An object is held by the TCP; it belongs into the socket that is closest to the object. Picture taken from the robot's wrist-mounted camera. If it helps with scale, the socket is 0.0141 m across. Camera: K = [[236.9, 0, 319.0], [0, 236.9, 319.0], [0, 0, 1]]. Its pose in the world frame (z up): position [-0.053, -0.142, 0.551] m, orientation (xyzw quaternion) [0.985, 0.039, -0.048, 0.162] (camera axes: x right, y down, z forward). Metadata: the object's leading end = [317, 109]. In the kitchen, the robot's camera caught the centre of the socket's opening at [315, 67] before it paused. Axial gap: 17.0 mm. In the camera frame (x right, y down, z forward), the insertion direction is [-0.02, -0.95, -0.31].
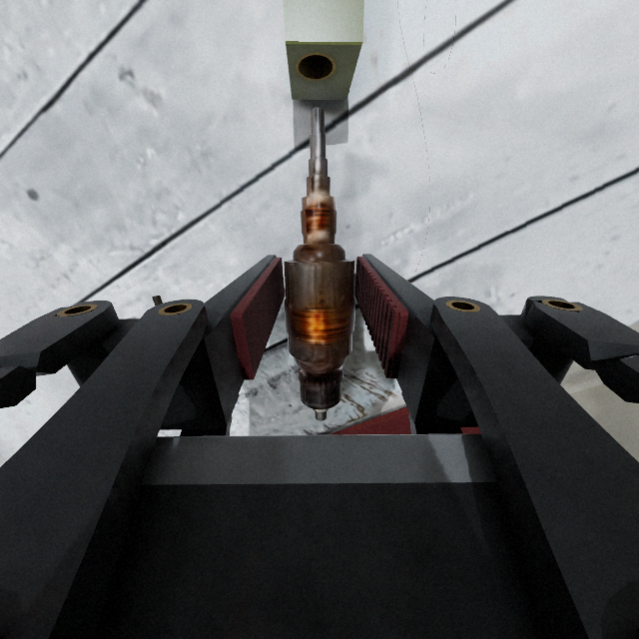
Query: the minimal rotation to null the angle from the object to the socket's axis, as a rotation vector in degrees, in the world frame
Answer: [1, 0, 0]
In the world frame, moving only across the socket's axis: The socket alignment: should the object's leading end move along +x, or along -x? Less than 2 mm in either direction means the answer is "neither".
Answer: neither
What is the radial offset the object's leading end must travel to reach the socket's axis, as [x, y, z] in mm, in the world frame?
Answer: [-1.2, -0.1, -6.6]
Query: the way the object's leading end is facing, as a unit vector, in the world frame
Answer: [-0.07, 1.00, -0.02]
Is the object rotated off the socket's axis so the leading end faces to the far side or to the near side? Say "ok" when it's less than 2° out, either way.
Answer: ok
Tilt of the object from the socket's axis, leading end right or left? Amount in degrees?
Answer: 0°
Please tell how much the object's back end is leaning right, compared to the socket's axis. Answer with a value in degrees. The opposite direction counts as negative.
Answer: 0
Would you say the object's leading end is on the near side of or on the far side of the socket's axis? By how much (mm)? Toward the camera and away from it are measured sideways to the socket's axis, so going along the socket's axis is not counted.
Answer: Near side, 7 mm
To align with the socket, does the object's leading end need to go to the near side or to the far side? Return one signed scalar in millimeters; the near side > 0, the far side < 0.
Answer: -7
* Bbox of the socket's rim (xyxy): [298, 54, 332, 78]
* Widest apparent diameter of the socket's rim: 34 px
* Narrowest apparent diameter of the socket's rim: 24 px
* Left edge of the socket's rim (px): [298, 68]
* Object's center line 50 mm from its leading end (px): [319, 239]
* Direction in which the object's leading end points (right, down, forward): [-0.01, -0.96, -0.30]
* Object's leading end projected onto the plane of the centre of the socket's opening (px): [316, 55]
